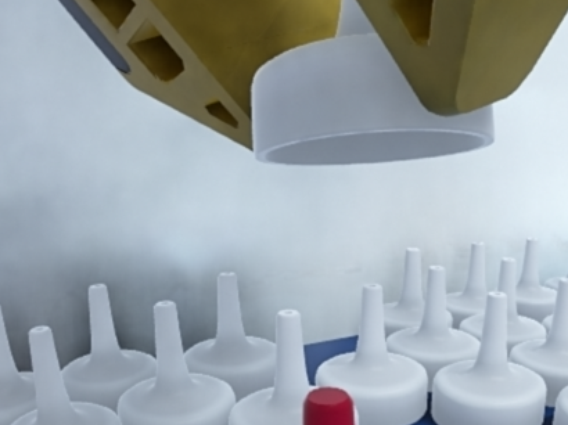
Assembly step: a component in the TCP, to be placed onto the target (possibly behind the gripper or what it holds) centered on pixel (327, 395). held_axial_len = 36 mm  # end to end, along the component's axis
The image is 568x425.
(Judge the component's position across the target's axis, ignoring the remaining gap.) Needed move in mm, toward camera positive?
5.3 mm

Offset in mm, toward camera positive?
-5.3 mm

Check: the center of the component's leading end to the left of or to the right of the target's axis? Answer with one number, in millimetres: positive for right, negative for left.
6.2

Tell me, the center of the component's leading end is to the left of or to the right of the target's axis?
right

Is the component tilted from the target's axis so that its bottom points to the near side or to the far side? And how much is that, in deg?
8° to the near side

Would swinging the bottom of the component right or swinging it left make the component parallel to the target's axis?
left
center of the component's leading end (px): (374, 150)
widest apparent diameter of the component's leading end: 242 px
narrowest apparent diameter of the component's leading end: 33 px
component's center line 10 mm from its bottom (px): (370, 78)
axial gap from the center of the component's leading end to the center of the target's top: 32.9 mm
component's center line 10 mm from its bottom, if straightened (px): (378, 76)
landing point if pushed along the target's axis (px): (370, 379)
